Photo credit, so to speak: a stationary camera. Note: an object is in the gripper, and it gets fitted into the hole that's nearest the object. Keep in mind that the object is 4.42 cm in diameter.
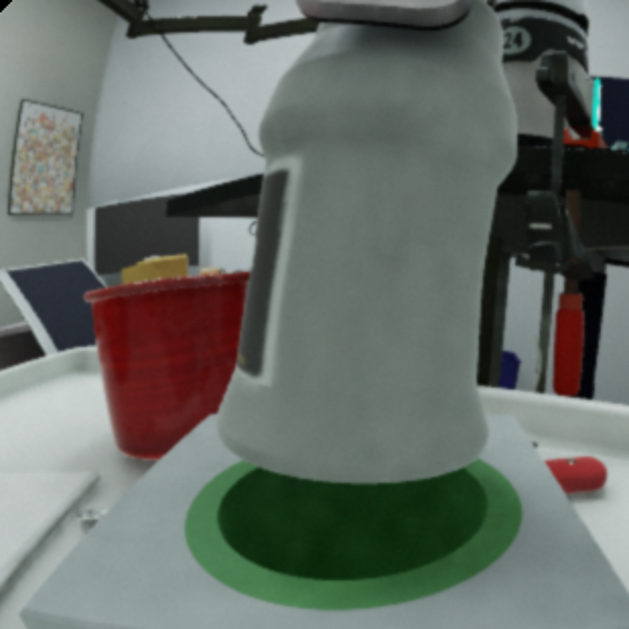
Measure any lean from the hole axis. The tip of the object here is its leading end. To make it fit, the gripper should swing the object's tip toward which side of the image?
Right
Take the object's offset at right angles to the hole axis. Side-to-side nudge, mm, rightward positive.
-1 mm
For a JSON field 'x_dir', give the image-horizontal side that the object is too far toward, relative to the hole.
right
